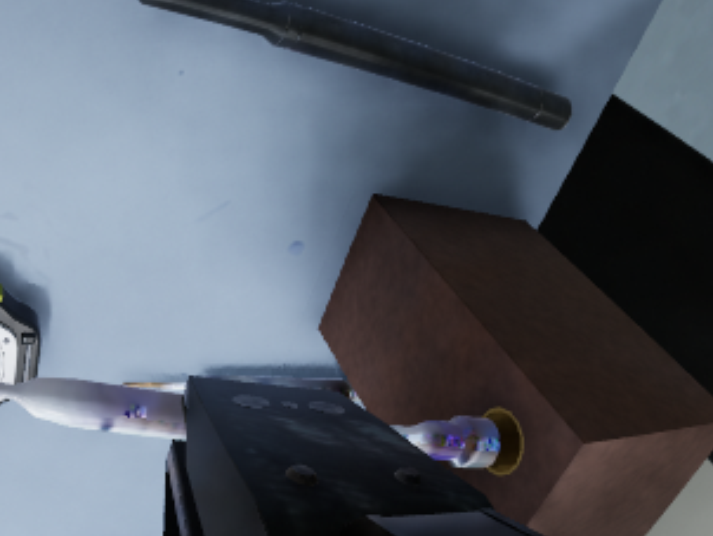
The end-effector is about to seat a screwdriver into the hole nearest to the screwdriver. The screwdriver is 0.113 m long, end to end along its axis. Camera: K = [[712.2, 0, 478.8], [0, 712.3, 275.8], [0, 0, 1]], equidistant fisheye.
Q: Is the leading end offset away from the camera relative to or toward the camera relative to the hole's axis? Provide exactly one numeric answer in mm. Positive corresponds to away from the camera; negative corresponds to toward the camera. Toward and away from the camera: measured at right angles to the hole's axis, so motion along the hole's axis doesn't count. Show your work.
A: Leading end at [483, 443], hole at [498, 441]
Gap along the axis ≈ 2.5 mm
Pushed straight in, it lands at [492, 442]
Its miss has a component of 6.7 px away from the camera
Scale that way ≈ 3.25 px/mm
Offset = 6.7 / 3.25 = 2.1 mm
Final answer: +2.1

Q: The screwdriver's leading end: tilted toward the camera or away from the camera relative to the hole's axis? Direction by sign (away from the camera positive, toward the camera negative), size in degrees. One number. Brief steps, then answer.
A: If it were straight, the screwdriver would be seen about 49° from end-on
It's seen about 50° from end-on
Its tail end leans 50 - 49 = 1° away from the camera, so its leading end points toward the camera
Final answer: -1

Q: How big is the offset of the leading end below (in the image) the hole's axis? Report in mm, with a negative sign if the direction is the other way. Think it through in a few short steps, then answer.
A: Leading end at [483, 443], hole at [498, 441]
Gap along the axis ≈ 2.5 mm
Pushed straight in, it lands at [492, 442]
Its miss has a component of 0.1 px down in the image
Scale that way ≈ 4.79 px/mm
Offset = 0.1 / 4.79 = 0.0 mm
Final answer: 0.0

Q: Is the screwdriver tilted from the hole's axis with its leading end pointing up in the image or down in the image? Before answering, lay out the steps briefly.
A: Leading end at [483, 443]
50 mm back along its center line: [253, 426]
If it were straight, that would be at [257, 460]
The difference has a component of 35.0 px up in the image
At about 5.97 px/mm, that's 35.0 / 5.97 = 5.9 mm
Its tail end leans asin(5.9 / 50) = 7° that way, so its leading end points down in the image
Final answer: Down

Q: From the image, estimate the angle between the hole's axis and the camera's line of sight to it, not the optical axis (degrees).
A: 47°

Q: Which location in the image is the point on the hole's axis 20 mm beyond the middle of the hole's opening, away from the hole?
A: [421, 449]

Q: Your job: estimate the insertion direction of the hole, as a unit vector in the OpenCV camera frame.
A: [0.75, 0.08, 0.66]

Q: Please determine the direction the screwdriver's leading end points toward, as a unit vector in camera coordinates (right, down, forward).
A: [0.77, 0.18, 0.61]
